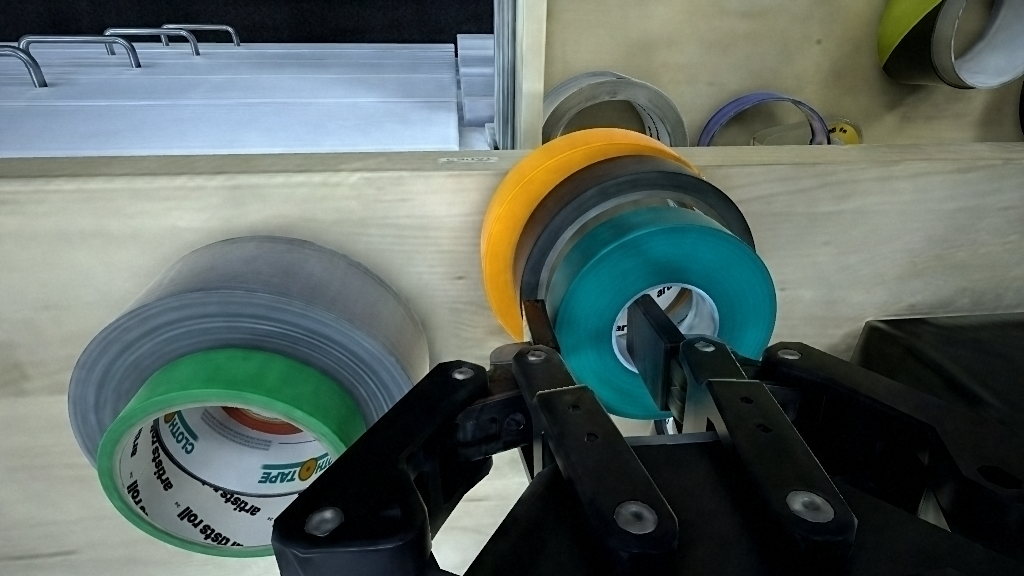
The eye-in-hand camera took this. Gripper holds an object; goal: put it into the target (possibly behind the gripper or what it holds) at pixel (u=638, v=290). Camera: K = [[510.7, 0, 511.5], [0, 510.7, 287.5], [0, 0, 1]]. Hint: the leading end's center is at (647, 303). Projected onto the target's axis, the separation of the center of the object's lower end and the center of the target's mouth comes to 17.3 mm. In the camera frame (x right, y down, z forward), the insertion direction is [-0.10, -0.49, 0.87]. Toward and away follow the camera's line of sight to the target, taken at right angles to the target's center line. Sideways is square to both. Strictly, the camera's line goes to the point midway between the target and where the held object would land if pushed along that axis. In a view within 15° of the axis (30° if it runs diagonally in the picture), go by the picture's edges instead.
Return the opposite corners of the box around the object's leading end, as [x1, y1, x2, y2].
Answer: [546, 205, 747, 386]
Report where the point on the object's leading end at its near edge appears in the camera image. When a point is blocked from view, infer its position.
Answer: (596, 224)
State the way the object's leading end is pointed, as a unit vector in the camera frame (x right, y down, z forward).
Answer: [-0.06, -0.43, 0.90]
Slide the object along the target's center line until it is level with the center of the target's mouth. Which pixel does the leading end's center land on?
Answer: (632, 280)
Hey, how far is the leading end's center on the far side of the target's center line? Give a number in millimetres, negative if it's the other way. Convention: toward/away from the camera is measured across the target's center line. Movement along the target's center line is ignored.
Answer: -5.2
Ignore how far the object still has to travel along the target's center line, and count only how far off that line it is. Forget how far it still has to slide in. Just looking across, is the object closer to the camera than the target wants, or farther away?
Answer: closer
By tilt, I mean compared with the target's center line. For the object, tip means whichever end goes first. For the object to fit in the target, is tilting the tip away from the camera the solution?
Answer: No
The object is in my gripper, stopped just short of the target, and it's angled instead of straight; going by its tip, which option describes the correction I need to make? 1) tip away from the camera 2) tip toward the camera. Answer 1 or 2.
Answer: 2
